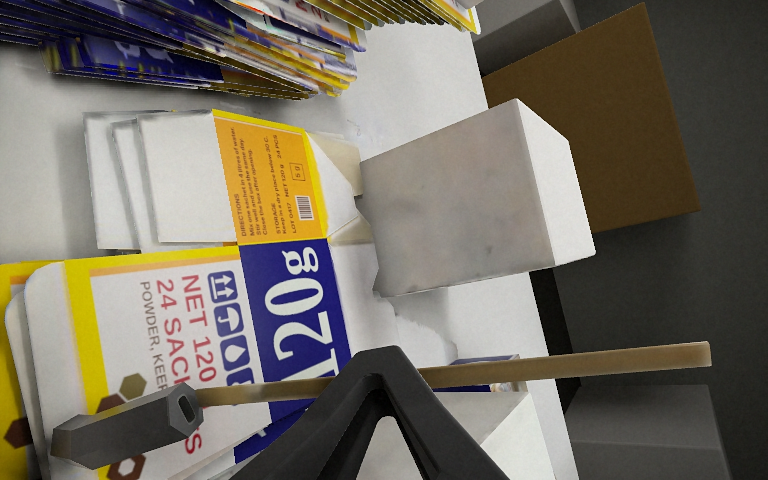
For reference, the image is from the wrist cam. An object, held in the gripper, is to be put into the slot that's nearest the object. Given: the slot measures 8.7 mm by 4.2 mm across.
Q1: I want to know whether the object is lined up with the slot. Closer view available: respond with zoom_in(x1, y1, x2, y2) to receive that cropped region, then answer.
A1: zoom_in(140, 330, 270, 460)
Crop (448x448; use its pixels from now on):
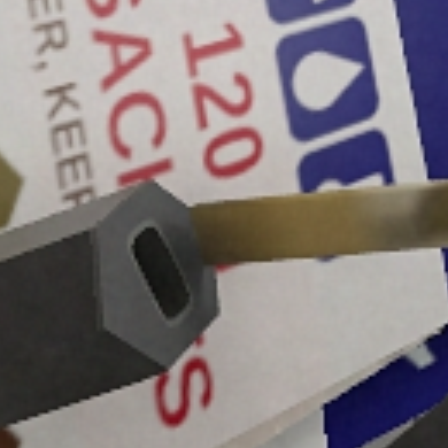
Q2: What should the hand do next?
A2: Tilt the object's rear end 12° up in the image, pivoting on its leading end. Shift the object 2.0 mm down in the image and 3.8 mm closer to the camera. Then slide it straight in.
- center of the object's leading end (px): [202, 234]
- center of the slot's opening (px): [160, 272]
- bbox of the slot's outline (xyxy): [131, 226, 189, 319]
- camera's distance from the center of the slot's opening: 16.1 cm
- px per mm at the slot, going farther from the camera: 7.8
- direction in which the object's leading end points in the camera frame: [-0.96, 0.16, 0.24]
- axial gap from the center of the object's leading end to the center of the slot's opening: 2.3 mm
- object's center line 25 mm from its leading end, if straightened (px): [423, 156]
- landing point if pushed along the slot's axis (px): [183, 241]
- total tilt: 12°
